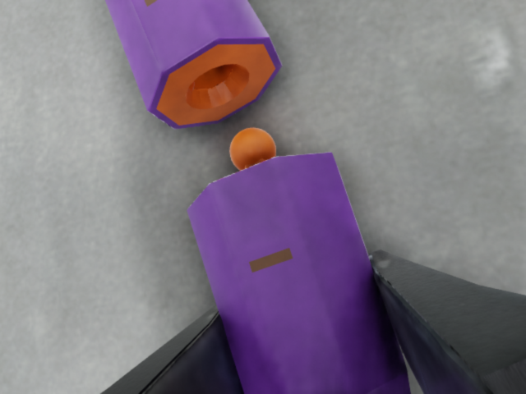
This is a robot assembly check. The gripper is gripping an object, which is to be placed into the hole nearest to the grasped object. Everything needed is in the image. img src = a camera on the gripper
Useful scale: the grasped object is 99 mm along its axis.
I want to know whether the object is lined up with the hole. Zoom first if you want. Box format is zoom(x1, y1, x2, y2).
zoom(60, 0, 380, 320)
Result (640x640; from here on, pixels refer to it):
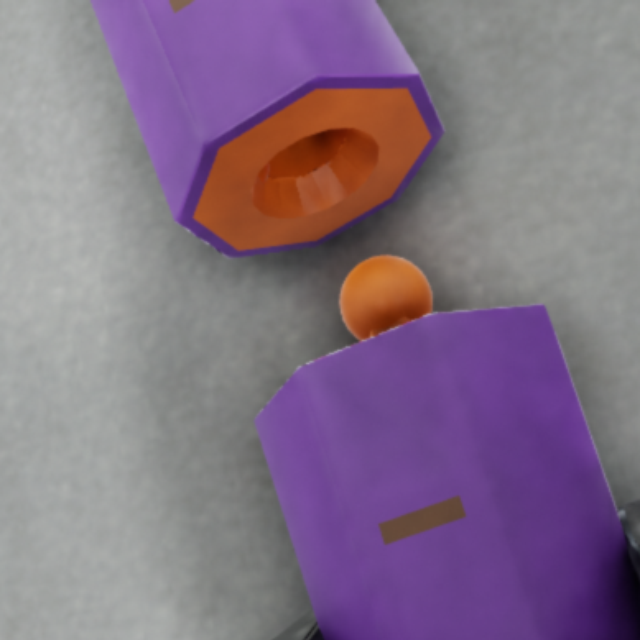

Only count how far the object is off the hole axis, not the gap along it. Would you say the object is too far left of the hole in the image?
No

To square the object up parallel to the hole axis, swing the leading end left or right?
left

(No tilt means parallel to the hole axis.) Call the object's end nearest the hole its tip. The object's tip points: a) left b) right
b

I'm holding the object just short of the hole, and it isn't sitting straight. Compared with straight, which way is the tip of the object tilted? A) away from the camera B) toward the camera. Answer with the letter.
A

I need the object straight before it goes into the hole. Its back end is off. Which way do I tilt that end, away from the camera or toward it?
Away from the camera.

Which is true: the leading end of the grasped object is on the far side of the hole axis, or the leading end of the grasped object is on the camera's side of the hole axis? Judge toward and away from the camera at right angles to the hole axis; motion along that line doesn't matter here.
camera's side

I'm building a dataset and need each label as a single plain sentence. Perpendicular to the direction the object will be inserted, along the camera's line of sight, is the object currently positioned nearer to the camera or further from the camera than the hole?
It is positioned nearer to the camera.

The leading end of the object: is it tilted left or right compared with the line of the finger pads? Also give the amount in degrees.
left, 1°
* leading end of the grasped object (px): (372, 261)
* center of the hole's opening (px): (315, 175)
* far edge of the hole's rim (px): (330, 203)
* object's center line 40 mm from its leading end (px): (480, 588)
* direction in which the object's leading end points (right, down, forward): [-0.30, -0.92, 0.26]

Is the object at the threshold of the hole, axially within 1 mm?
no
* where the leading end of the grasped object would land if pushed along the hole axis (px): (323, 164)
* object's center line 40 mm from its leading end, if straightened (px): (527, 569)
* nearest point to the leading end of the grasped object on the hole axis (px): (364, 271)
